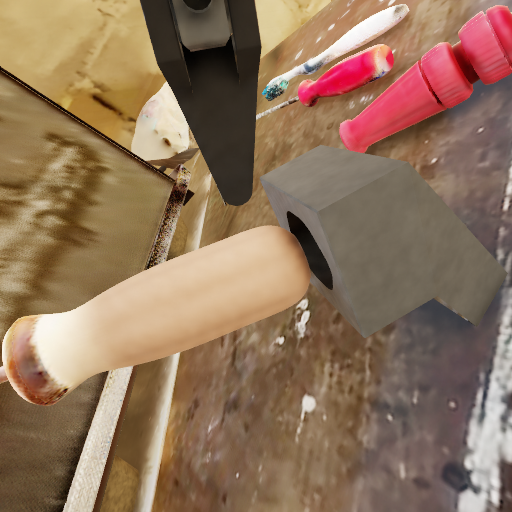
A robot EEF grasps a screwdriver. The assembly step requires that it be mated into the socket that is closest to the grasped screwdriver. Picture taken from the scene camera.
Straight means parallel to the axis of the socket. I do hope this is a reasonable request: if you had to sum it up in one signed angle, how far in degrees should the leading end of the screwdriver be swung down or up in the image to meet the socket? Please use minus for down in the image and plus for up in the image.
+7°
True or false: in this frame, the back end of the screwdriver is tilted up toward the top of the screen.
True
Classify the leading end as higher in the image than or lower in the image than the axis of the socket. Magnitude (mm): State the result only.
0 mm
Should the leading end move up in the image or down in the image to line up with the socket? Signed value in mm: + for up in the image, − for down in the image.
0
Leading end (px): (300, 256)
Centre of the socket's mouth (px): (309, 250)
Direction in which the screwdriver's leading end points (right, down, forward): [0.93, -0.37, 0.07]
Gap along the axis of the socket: 4 mm
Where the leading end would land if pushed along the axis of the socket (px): (309, 251)
